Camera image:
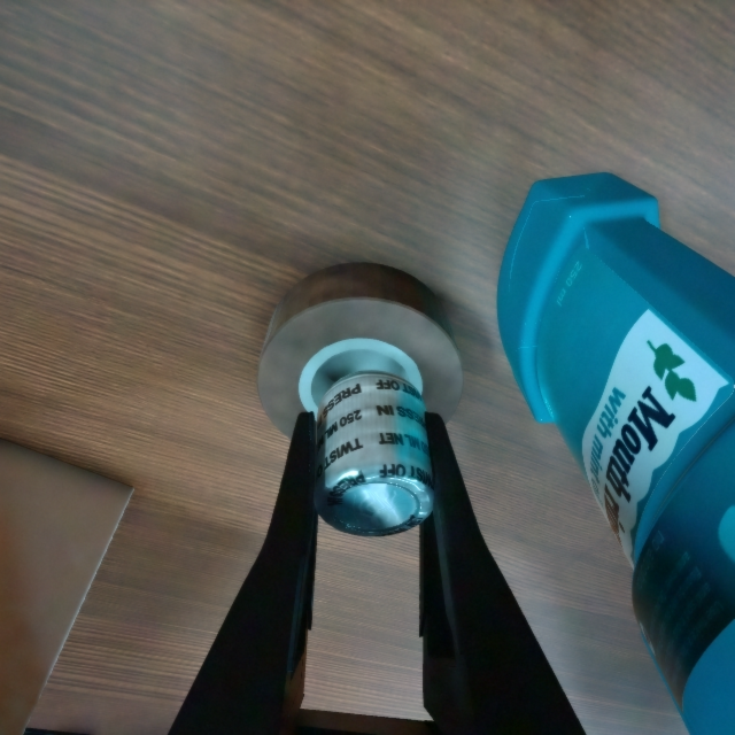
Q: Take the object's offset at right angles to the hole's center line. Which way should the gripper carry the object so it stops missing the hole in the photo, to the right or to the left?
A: It should carry it to the left.
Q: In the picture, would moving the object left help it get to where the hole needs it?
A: Yes
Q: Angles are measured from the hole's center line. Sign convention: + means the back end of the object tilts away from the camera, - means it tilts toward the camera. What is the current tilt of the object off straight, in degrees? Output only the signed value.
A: +5
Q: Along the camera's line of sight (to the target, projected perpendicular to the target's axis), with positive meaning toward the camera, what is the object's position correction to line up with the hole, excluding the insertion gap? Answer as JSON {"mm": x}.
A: {"mm": -5}
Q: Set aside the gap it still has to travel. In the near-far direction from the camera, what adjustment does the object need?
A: Move it farther from the camera.
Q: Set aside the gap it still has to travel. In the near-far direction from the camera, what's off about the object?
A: It's too near the camera.
